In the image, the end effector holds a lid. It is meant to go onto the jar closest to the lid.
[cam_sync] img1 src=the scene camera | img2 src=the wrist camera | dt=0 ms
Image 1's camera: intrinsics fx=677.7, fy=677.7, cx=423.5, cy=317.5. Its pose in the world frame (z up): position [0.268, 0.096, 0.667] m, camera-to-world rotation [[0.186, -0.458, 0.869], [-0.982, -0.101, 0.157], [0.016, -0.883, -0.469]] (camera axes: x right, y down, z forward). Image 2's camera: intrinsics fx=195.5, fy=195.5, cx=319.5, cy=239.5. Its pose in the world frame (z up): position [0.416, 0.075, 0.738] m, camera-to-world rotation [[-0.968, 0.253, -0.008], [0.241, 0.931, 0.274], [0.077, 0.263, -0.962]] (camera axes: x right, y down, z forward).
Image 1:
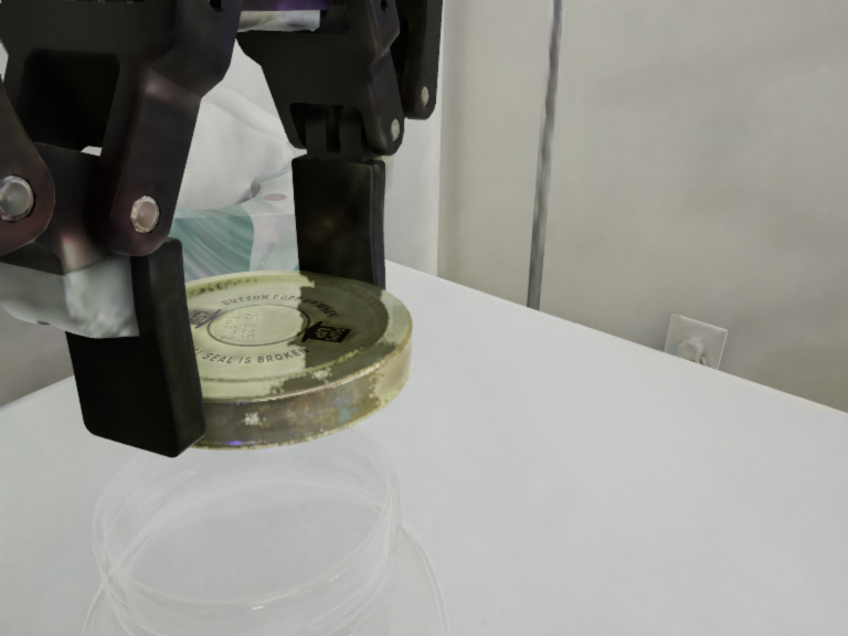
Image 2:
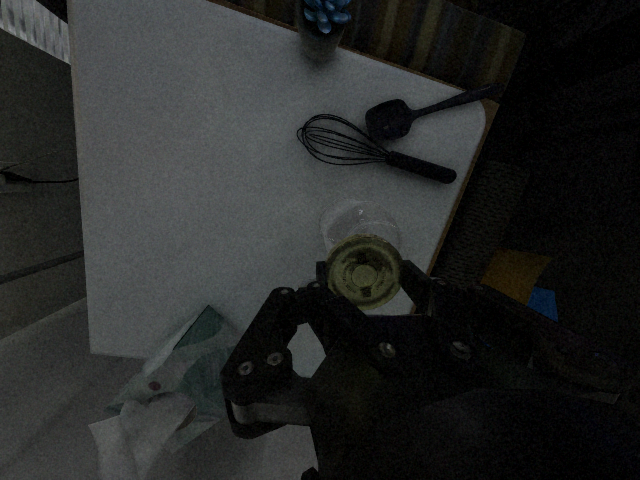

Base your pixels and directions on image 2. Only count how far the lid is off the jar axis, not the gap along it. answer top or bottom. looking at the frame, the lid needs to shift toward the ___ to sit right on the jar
top
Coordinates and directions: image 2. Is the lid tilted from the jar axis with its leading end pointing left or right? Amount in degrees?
4° right
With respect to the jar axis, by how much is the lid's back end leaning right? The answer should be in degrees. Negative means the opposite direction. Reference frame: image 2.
-4
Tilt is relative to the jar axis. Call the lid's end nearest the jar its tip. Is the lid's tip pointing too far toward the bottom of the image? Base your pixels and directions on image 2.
No
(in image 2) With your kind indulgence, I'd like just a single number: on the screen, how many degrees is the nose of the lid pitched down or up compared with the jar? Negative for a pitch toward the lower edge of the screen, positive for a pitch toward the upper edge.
+2°
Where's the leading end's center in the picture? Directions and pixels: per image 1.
(264, 365)
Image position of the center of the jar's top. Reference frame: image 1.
(250, 485)
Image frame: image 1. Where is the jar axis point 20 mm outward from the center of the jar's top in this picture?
(240, 404)
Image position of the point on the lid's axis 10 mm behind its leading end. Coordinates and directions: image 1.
(260, 323)
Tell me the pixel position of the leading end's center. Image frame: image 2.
(361, 270)
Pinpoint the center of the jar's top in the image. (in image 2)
(377, 253)
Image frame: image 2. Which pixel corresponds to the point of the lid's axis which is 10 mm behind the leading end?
(363, 275)
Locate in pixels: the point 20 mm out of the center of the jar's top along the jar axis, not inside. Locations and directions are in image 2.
(386, 261)
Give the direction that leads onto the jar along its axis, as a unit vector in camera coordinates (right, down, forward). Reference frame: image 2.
[-0.08, -0.26, 0.96]
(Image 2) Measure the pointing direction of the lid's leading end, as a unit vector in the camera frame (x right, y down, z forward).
[-0.01, -0.29, 0.96]
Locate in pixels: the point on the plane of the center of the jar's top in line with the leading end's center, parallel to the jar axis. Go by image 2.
(356, 263)
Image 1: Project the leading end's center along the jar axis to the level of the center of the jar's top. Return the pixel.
(270, 422)
